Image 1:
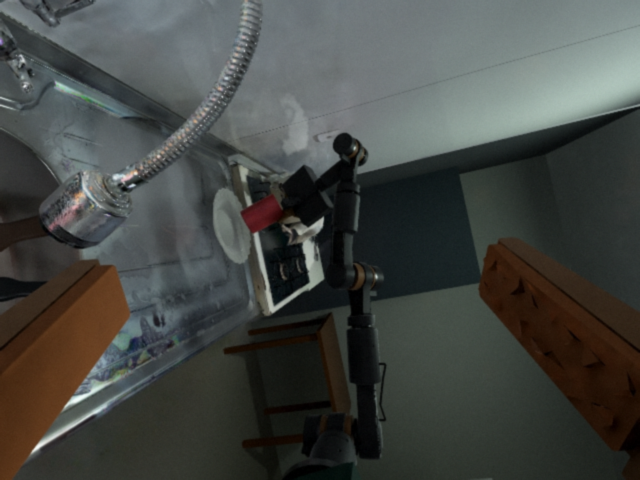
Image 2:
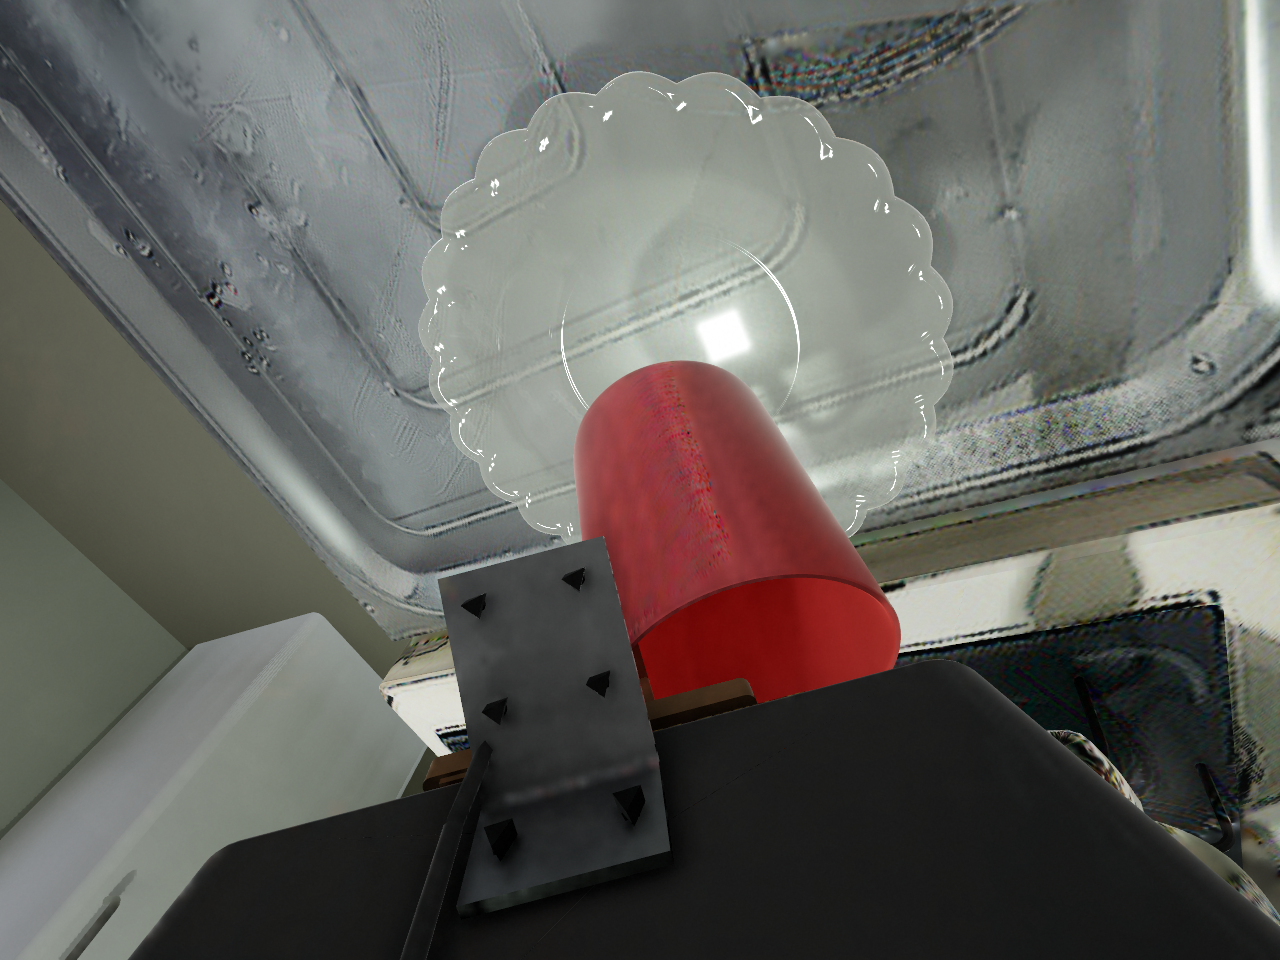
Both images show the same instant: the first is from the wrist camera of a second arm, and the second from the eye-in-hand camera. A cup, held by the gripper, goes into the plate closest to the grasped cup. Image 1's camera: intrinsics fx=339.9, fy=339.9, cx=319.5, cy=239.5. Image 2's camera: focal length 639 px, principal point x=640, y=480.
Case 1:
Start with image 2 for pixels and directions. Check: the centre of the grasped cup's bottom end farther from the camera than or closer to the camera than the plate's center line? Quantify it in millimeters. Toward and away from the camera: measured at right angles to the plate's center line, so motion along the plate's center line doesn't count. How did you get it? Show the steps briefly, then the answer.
Image 2: leading end at x=670, y=445, plate at x=666, y=382
Image 1: leading end at x=246, y=222, plate at x=233, y=225
Let g be the gap along the axis, d the offset away from image 2's camera, and s the offset to the right in image 2
s ≈ 10.0 mm
In image 2 it looks 21.4 mm out along the axis: 0.45 g + 0.89 d - 0.04 s = 21.4
In image 1 it looks 36.3 mm out along the axis: 0.91 g + 0.26 d + 0.31 s = 36.3
Solving: g = 34.5 mm, d = 7.1 mm
=> farther, 7.1 mm

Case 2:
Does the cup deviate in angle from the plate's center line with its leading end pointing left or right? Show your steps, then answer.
Leading end at x=670, y=445
50 mm back along its center line: x=703, y=533
If it were straight, that would be at x=645, y=525
The difference has a component of 57.7 px right
At about 3.15 px/mm, that's 57.7 / 3.15 = 18.3 mm
Its back end leans asin(18.3 / 50) = 21° that way, so its leading end points left
=> left
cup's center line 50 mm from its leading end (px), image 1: x=261, y=214
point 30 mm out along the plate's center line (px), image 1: x=243, y=223
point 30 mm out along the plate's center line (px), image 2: x=653, y=416
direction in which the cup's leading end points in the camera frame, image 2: [-0.17, -0.60, 0.78]
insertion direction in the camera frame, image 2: [0.20, -0.55, 0.81]
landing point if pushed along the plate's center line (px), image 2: x=683, y=404
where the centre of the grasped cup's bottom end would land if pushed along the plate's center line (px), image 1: x=235, y=225
